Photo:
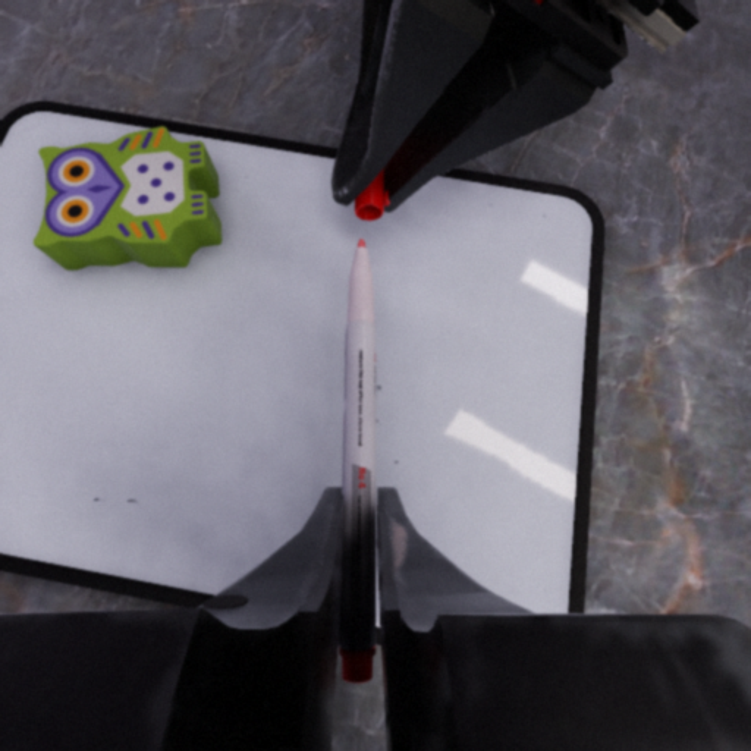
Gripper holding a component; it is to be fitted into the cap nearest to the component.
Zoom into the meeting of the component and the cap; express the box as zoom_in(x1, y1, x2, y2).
zoom_in(280, 150, 440, 310)
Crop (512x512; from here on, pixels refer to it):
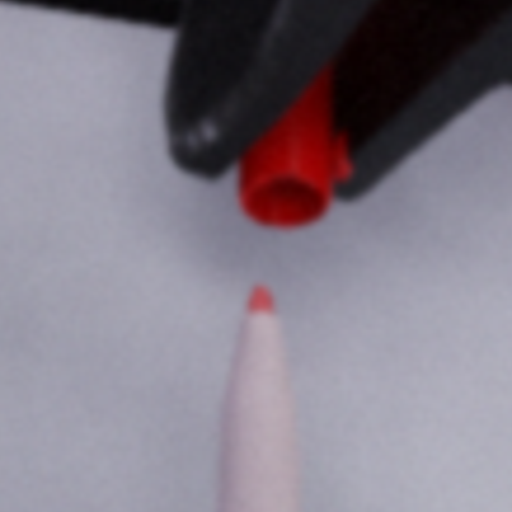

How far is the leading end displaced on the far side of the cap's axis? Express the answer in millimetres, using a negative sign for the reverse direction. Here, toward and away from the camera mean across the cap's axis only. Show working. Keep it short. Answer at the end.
Leading end at [261, 287], cap at [285, 202]
Gap along the axis ≈ 13.0 mm
Pushed straight in, it lands at [261, 182]
Its miss has a component of 19.3 px nearer to the camera
Scale that way ≈ 5.29 px/mm
Offset = 19.3 / 5.29 = 3.6 mm
Final answer: -3.6

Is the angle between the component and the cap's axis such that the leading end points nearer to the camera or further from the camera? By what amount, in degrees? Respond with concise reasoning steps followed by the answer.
If it were straight, the component would be seen about 59° from end-on
It's seen about 57° from end-on
Its rear end leans 59 - 57 = 2° nearer to the camera, so its leading end points further from the camera
Final answer: Further, 2°

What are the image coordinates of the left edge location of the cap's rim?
[246, 202]

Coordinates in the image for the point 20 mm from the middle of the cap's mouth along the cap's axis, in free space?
[285, 362]

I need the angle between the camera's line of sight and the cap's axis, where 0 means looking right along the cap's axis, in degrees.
56°

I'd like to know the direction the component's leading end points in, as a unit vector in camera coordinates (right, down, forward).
[0.00, -0.96, 0.29]
